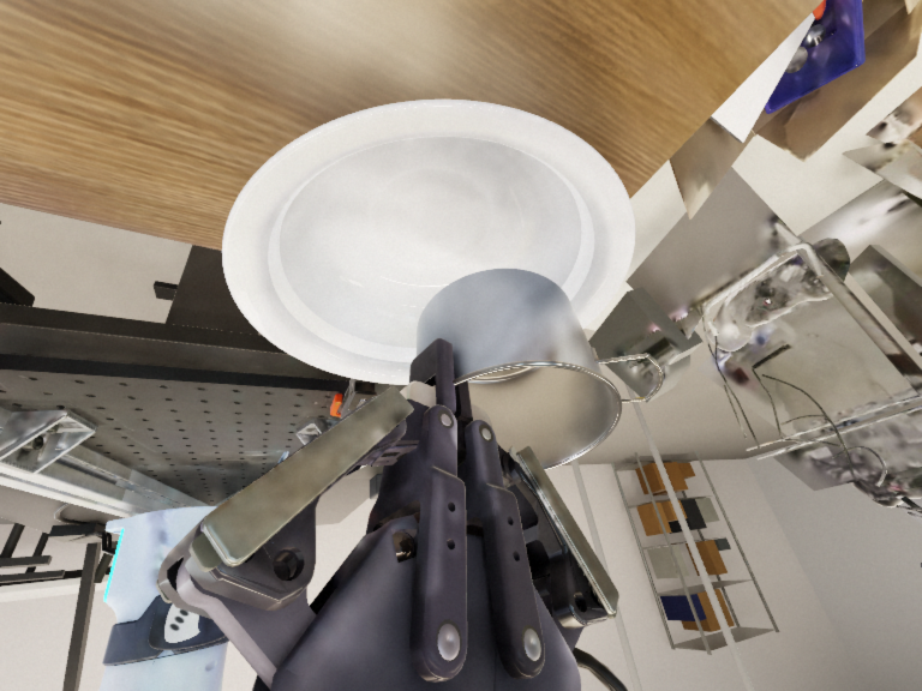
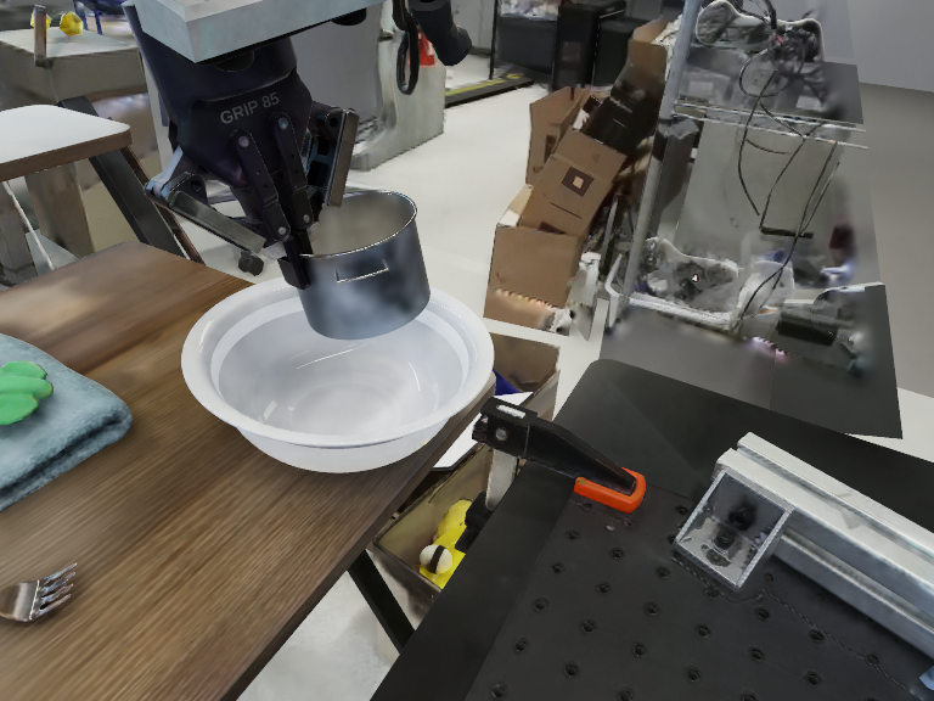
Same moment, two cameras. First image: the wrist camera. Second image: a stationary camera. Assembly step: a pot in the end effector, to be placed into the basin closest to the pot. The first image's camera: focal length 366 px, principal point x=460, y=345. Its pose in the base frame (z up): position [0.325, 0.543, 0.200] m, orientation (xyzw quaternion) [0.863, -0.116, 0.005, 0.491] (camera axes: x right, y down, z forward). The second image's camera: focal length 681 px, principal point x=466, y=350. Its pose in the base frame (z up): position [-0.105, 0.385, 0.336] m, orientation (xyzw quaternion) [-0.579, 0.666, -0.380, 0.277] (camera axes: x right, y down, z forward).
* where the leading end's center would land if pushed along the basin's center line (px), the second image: x=369, y=321
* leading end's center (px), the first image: x=494, y=332
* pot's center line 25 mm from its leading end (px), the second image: x=361, y=274
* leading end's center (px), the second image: x=369, y=304
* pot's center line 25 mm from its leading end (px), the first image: x=501, y=364
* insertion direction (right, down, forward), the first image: [-0.12, -0.85, 0.52]
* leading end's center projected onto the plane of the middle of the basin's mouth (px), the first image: x=490, y=312
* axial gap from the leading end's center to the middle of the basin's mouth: 1.44 cm

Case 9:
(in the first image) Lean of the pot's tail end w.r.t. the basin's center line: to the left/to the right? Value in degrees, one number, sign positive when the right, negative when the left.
-1

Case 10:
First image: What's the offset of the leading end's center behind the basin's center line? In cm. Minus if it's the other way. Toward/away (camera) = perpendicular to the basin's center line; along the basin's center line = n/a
+1.49

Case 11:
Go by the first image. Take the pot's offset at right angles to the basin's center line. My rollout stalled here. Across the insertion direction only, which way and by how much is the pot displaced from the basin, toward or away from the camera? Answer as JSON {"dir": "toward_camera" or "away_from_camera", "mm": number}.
{"dir": "away_from_camera", "mm": 14.9}
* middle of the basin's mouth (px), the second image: x=346, y=343
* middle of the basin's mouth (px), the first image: x=437, y=305

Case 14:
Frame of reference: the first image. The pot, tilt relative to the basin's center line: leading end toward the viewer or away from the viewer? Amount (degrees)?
away, 13°

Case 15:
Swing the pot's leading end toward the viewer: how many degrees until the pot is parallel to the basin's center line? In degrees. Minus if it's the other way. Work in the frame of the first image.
+13
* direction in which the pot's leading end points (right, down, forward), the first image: [-0.08, -0.72, 0.69]
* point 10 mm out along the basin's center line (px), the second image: x=345, y=331
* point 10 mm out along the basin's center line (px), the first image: x=439, y=320
